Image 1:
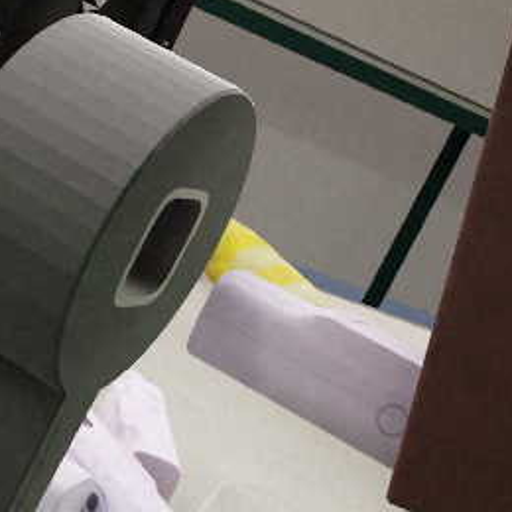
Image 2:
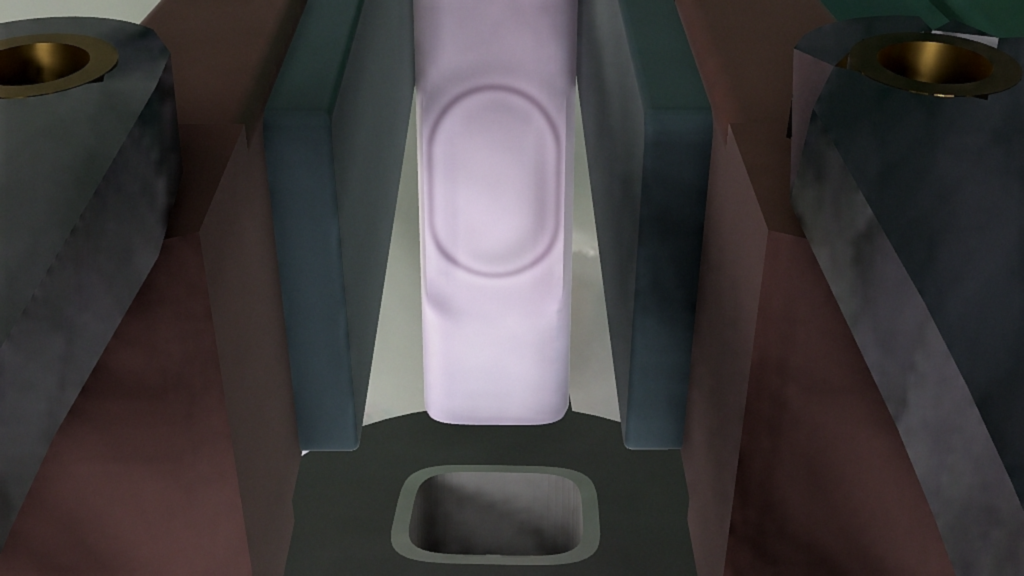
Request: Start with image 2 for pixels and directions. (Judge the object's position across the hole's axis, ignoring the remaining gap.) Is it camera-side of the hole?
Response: No.
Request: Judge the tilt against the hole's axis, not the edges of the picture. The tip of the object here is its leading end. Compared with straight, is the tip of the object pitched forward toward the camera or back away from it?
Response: The tip is pitched back away from the camera.
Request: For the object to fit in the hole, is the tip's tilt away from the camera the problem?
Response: Yes
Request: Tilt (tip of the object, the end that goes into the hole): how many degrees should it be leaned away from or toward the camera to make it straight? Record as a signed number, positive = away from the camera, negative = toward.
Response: -2°
